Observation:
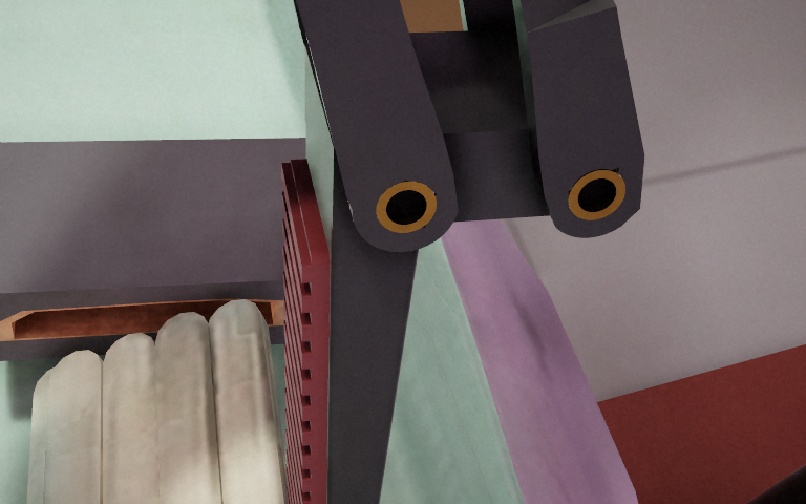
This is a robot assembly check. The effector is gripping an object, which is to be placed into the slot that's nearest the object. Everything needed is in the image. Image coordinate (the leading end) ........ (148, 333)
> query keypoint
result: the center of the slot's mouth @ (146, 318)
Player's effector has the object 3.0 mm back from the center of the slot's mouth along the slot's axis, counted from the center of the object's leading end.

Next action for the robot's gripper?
Roll the object 23.6° clockwise, as seen from its back end. Then slide it straight in.

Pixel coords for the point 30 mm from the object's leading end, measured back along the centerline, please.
(153, 473)

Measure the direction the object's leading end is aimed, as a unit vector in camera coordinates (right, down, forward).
[-0.18, -0.71, 0.68]

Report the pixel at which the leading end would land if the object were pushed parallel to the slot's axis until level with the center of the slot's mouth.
(148, 320)

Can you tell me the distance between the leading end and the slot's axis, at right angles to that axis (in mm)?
0.7 mm
